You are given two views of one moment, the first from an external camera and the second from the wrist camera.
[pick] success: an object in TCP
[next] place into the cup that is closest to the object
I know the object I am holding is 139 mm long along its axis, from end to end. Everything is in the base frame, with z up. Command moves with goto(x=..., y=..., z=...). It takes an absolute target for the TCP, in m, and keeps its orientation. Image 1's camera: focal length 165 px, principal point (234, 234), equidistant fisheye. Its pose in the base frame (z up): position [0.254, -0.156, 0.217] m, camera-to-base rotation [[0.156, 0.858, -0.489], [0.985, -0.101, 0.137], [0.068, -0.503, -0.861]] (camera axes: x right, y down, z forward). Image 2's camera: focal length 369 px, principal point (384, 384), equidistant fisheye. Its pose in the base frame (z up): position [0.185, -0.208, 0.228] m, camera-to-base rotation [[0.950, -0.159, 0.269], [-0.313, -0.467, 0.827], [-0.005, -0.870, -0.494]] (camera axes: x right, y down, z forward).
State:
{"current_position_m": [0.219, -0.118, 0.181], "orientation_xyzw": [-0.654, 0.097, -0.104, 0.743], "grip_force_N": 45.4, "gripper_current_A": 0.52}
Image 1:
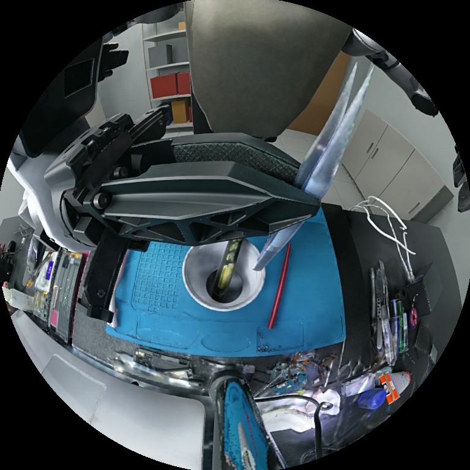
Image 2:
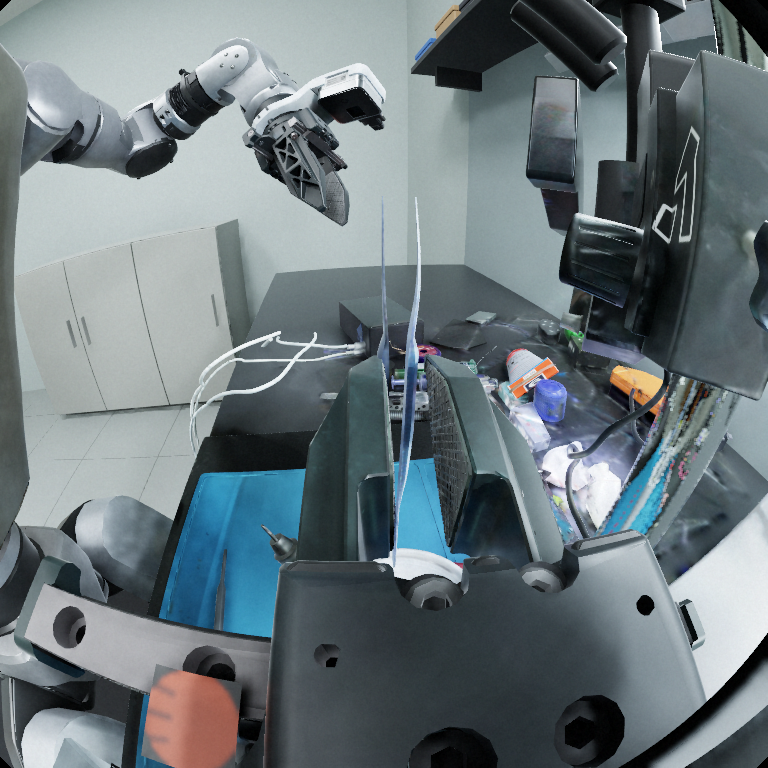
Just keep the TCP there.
goto(x=0.219, y=-0.118, z=0.181)
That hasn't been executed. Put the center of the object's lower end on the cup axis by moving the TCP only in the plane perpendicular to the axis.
goto(x=0.213, y=-0.144, z=0.181)
